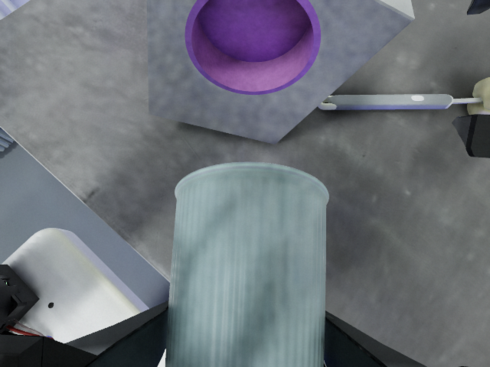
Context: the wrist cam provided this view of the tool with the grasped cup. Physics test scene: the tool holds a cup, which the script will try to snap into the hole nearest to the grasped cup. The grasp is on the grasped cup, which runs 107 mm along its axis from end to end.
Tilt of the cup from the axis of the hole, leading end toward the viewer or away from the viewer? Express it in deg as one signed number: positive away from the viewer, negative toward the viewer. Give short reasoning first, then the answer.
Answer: If it were straight, the cup would be seen about 76° from end-on
It's seen about 68° from end-on
Its tail end leans 76 - 68 = 8° toward the viewer, so its leading end points away from the viewer
Answer: +8
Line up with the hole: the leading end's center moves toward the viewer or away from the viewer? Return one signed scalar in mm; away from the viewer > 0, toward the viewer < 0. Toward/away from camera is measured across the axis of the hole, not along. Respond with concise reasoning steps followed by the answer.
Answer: Leading end at [250, 199], hole at [251, 50]
Gap along the axis ≈ 107.7 mm
Pushed straight in, it lands at [258, 50]
Its miss has a component of 0.1 px away from the viewer
Scale that way ≈ 1.2 px/mm
Offset = 0.1 / 1.2 = 0.1 mm
Answer: -0.1
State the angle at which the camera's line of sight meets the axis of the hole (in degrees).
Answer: 43°
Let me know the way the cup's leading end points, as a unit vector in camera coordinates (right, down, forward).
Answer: [0.05, -0.90, 0.44]
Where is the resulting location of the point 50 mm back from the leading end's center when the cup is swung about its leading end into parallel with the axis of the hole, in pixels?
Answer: [244, 297]
